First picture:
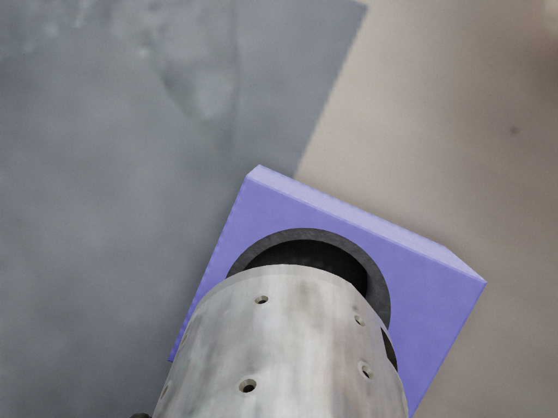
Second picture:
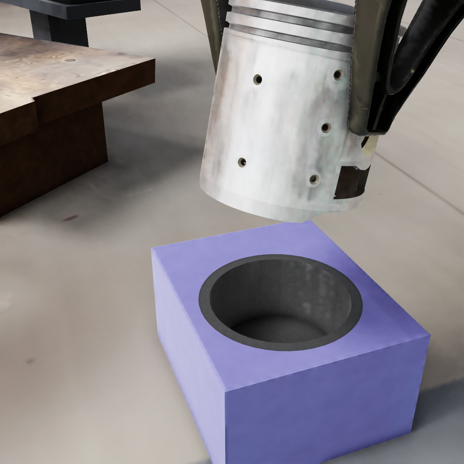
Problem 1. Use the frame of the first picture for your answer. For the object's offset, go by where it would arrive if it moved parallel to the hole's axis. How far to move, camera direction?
9 mm away from the camera.
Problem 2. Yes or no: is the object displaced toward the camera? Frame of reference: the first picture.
Yes
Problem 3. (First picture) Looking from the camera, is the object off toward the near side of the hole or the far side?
Near side
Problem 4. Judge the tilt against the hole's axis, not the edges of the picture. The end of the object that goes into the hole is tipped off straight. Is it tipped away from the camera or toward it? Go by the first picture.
toward
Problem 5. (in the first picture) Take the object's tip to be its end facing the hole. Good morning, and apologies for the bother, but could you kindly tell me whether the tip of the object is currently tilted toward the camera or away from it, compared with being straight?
Toward
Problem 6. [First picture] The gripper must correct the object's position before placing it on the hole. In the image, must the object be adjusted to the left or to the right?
To the right
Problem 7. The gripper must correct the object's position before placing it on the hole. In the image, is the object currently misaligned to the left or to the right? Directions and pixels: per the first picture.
To the left
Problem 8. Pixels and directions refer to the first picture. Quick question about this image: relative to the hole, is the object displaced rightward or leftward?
It's displaced leftward.
